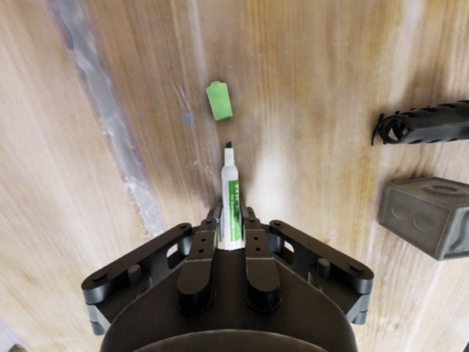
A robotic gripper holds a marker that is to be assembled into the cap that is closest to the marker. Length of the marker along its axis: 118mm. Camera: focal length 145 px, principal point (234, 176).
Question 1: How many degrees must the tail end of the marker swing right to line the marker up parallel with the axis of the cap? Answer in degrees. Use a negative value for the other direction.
12
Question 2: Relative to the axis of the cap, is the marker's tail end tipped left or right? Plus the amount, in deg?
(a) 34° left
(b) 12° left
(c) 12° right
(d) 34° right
b
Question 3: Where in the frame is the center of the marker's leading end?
(229, 141)
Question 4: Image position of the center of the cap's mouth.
(223, 117)
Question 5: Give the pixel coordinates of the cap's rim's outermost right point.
(231, 115)
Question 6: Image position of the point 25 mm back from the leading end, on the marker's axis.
(230, 167)
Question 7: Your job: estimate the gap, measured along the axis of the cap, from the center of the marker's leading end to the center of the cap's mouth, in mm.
20.6
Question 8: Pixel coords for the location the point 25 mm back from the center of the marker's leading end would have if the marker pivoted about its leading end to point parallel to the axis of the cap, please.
(235, 166)
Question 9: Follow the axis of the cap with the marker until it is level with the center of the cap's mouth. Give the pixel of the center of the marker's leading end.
(223, 118)
